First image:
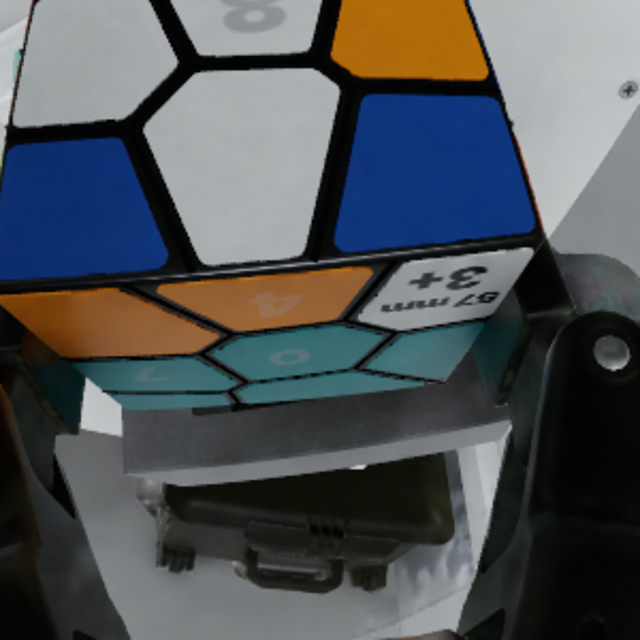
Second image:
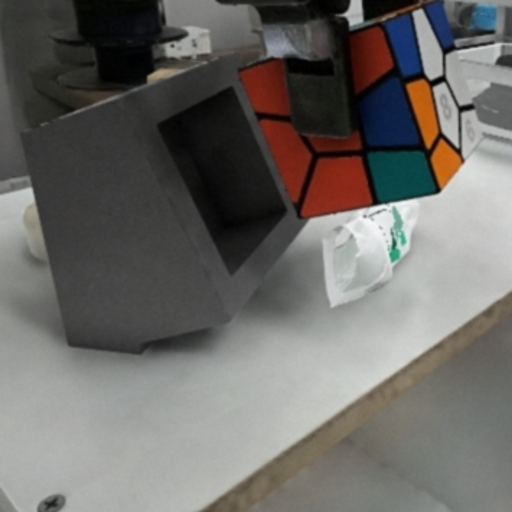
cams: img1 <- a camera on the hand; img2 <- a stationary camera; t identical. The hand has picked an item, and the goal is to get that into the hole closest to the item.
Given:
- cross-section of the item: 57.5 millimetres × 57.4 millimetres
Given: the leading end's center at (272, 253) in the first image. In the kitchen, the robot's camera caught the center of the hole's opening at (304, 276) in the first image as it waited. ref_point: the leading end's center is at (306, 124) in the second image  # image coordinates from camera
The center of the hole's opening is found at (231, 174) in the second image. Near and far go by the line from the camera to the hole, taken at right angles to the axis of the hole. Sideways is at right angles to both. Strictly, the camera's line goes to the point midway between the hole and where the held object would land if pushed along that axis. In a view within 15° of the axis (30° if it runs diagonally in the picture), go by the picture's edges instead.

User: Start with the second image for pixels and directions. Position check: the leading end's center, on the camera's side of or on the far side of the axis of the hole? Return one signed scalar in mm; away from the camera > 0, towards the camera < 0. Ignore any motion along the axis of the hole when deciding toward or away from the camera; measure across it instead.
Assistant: -2

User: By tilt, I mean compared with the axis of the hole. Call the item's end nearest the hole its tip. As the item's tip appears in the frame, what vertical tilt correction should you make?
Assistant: Tip tilted down

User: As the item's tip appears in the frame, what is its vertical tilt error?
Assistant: Tip tilted up

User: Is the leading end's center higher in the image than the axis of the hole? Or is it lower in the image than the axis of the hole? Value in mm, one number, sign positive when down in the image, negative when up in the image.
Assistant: -10

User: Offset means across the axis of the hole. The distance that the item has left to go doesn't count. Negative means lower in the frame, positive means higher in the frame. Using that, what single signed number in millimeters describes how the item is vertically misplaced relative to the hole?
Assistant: +10 mm

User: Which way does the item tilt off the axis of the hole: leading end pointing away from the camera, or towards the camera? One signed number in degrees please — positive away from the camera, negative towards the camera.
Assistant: +10.3

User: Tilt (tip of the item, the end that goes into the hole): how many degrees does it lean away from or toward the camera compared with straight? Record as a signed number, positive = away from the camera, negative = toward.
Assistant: 10.3°

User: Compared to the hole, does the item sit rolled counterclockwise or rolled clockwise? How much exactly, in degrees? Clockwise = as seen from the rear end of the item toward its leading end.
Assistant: Clockwise, 1.3°

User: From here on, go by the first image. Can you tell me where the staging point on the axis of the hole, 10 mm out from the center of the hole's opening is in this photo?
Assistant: (296, 261)

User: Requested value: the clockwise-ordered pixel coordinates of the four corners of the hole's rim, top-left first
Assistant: (181, 193), (404, 145), (453, 375), (192, 416)

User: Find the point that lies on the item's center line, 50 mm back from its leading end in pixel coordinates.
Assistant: (249, 84)

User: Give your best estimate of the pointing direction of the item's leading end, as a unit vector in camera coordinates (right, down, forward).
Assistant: [0.08, 0.50, 0.86]

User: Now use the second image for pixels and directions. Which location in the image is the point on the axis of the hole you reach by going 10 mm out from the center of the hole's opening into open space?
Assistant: (252, 168)

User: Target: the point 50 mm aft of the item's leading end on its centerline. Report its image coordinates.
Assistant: (422, 93)

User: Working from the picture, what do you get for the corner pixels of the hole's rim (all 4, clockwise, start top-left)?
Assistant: (155, 124), (232, 85), (288, 211), (230, 277)

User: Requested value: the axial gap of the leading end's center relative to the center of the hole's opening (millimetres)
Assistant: 39 mm

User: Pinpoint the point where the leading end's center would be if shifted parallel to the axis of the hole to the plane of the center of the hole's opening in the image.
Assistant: (220, 151)

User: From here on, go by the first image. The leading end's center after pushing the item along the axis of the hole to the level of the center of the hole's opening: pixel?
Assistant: (311, 316)
